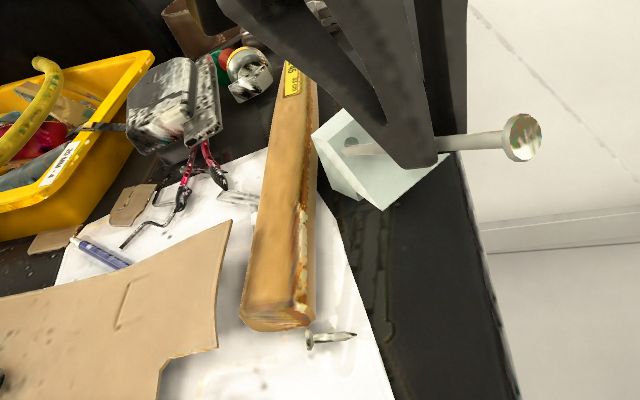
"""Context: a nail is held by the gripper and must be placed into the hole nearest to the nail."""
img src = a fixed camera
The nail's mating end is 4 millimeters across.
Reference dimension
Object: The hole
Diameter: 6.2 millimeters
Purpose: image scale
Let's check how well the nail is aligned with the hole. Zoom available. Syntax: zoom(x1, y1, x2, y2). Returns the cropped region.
zoom(290, 100, 390, 200)
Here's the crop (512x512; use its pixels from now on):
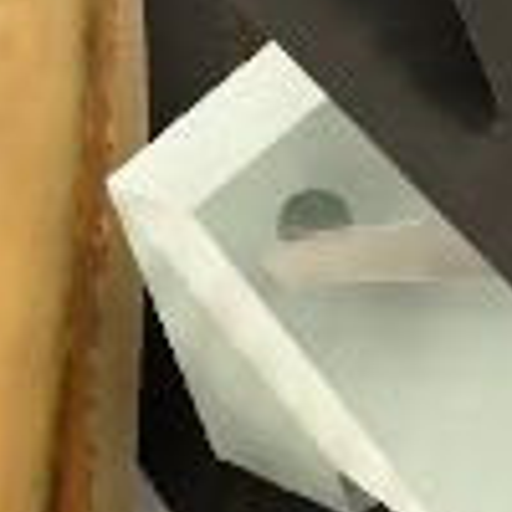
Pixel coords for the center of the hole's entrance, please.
(314,226)
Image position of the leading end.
(267,261)
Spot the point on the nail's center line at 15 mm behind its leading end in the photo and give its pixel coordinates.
(354,255)
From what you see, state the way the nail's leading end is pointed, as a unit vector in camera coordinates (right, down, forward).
[-0.37, -0.08, 0.92]
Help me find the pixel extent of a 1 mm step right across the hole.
12.1
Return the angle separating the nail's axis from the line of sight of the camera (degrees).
25.1
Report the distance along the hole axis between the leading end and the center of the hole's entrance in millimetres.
Hard to tell when looking along the axis: about 0 to 4 mm. A look from the side would settle it.
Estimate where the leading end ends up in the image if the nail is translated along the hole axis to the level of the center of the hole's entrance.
(265,260)
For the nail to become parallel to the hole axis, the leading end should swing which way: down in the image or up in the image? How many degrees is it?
6.5° up
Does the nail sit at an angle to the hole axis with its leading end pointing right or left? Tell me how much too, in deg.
12.5° left
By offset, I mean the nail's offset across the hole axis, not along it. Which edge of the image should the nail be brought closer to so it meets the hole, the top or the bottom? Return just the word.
top
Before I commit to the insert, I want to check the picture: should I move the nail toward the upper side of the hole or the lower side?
Move it toward the upper side in the picture.
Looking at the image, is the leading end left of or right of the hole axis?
Left
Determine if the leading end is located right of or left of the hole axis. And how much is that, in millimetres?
4.0 mm left
